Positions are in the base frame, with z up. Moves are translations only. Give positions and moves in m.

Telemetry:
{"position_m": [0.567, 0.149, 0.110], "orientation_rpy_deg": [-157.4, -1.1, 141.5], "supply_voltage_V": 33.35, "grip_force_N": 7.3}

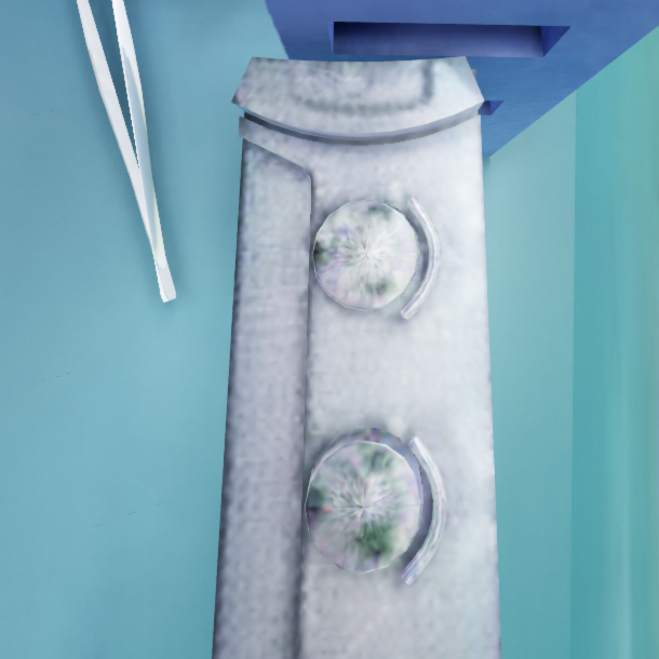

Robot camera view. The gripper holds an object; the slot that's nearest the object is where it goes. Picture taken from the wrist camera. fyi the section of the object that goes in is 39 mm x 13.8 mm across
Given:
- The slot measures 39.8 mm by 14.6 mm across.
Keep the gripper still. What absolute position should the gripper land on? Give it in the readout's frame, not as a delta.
[0.567, 0.149, 0.110]
